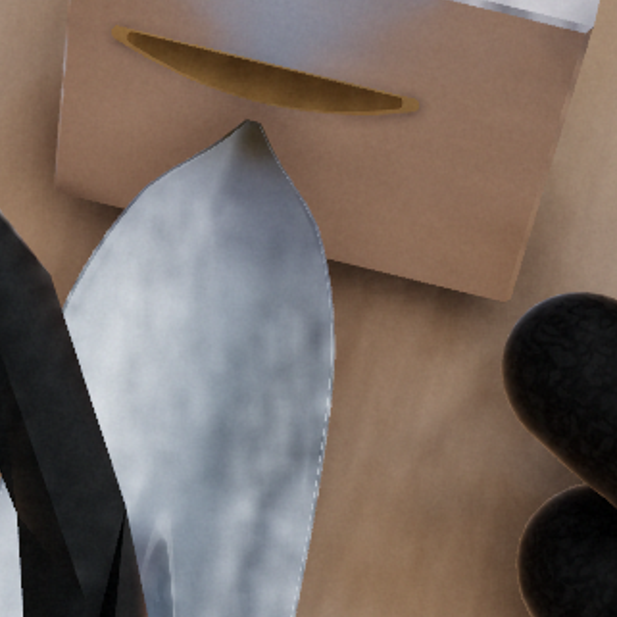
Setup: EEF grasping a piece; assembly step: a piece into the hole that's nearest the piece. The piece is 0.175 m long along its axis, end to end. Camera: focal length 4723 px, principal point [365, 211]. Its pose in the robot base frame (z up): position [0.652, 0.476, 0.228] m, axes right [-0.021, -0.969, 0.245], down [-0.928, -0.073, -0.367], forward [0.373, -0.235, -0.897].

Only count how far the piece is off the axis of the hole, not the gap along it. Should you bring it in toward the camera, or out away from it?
In toward the camera
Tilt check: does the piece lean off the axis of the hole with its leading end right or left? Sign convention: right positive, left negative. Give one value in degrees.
0
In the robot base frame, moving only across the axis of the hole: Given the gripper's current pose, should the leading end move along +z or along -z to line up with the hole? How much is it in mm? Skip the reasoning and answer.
6.3 mm +z
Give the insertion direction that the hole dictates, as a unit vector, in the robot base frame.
[0.97, -0.25, 0.00]
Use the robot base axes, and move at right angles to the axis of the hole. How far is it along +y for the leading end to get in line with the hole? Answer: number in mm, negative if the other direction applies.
+0.8
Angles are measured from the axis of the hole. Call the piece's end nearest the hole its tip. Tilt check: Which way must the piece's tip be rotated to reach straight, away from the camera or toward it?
The tip must be rotated 5° toward the camera.
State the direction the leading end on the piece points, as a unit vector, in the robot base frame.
[0.96, -0.25, -0.10]
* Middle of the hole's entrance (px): [262, 82]
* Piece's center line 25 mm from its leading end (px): [199, 331]
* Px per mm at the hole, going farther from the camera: 4.4
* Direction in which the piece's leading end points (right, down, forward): [0.20, -0.84, 0.50]
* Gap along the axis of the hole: 1.4 mm
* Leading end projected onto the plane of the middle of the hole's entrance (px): [256, 109]
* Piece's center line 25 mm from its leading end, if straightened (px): [195, 341]
